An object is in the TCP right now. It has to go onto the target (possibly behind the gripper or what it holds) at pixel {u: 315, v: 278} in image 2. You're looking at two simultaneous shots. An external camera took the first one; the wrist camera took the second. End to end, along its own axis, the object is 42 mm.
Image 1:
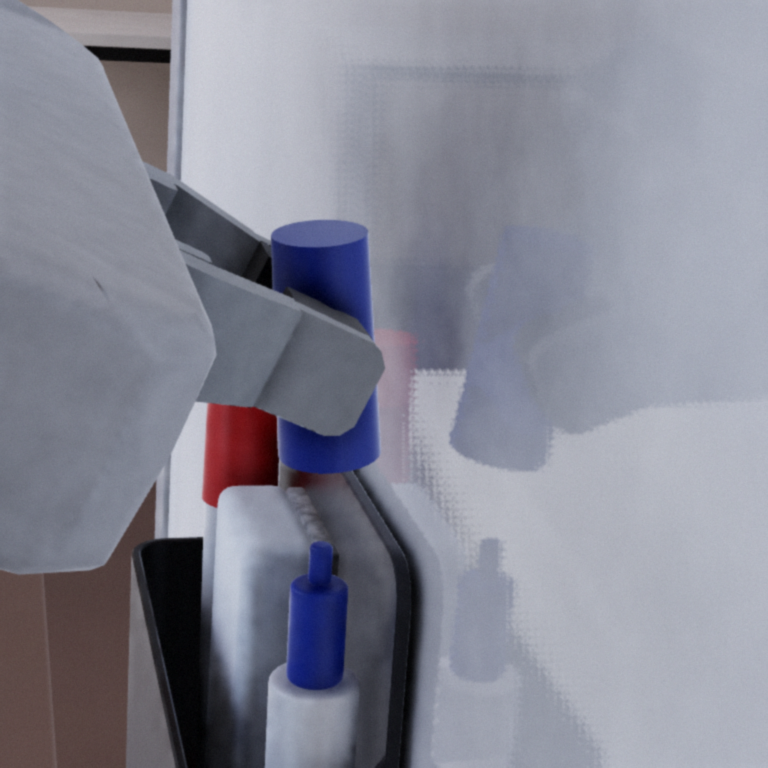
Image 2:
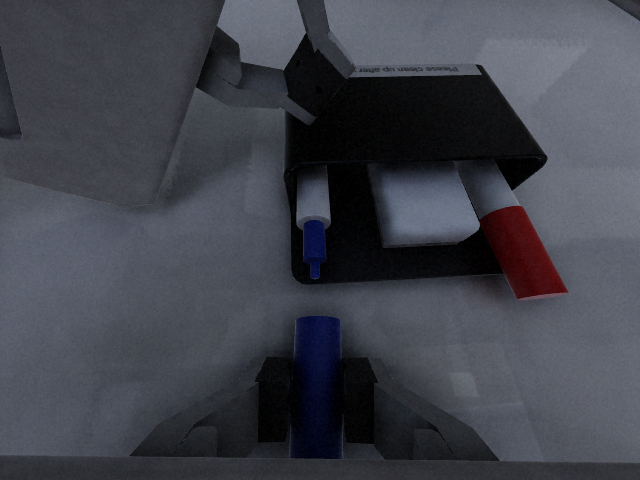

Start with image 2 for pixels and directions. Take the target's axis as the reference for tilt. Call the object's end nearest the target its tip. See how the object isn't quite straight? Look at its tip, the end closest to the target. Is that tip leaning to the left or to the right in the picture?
Right
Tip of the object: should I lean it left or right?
Left.
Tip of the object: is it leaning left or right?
Right.
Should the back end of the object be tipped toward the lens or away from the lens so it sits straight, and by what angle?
Away from the lens, 7°
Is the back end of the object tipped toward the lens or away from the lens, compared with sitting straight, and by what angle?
Toward the lens, 7°
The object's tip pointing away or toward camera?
away
